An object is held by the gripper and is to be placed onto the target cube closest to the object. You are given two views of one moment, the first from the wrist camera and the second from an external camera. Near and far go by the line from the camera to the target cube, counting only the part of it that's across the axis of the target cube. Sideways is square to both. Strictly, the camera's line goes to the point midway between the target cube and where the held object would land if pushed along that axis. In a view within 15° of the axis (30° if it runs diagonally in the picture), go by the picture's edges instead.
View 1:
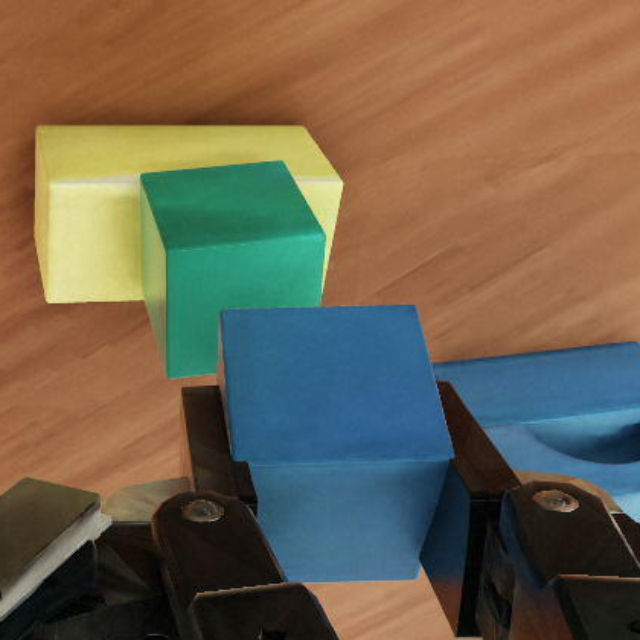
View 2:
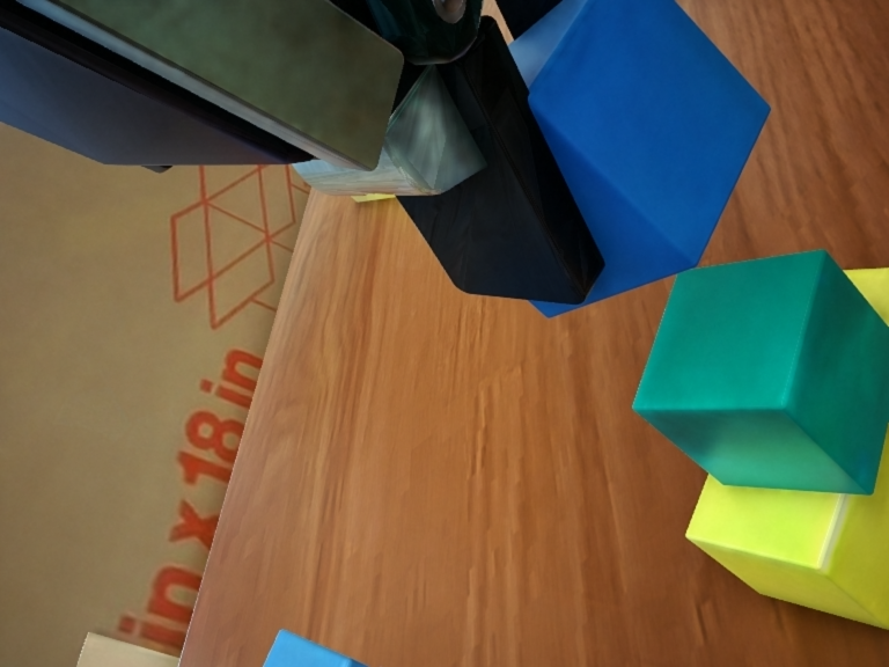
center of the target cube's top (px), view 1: (245, 310)
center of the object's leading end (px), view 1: (308, 372)
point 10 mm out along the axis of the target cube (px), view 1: (258, 341)
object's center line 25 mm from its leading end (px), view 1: (329, 505)
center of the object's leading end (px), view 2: (655, 219)
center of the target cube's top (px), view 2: (723, 330)
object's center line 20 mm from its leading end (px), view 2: (554, 120)
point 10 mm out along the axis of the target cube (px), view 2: (690, 297)
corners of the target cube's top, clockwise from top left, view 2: (676, 268), (827, 245), (784, 408), (628, 409)
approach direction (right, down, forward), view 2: [0.69, 0.53, 0.50]
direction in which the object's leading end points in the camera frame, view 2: [0.73, 0.62, 0.29]
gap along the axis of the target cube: 31.4 mm
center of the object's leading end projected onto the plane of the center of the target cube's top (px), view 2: (769, 339)
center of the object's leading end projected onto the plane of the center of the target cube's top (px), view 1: (259, 267)
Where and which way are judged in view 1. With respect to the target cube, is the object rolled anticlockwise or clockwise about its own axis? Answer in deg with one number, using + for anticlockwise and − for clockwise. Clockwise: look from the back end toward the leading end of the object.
1
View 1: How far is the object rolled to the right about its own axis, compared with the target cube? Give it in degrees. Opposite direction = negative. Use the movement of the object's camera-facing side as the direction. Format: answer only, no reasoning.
-1
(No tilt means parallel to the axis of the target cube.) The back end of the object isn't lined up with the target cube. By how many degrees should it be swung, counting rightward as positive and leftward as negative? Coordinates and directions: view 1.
+12°
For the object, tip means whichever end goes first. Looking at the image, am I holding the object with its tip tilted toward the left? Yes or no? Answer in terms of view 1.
No
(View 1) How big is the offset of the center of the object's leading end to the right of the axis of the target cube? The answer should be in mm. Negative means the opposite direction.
5.4
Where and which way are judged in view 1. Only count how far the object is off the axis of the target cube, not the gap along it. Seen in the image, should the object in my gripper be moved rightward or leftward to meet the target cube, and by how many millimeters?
Leftward, 5.4 mm
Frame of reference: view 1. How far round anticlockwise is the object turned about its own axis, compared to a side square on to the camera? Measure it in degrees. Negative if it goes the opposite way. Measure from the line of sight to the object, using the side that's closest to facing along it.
-11
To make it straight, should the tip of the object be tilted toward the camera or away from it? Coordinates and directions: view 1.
The tip should be tilted 7° away from the camera.
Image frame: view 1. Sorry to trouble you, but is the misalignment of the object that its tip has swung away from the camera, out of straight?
No
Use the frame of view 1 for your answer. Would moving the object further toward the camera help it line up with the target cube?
No
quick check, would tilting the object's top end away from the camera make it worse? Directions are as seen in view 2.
yes
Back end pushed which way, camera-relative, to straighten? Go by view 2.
Toward the camera.
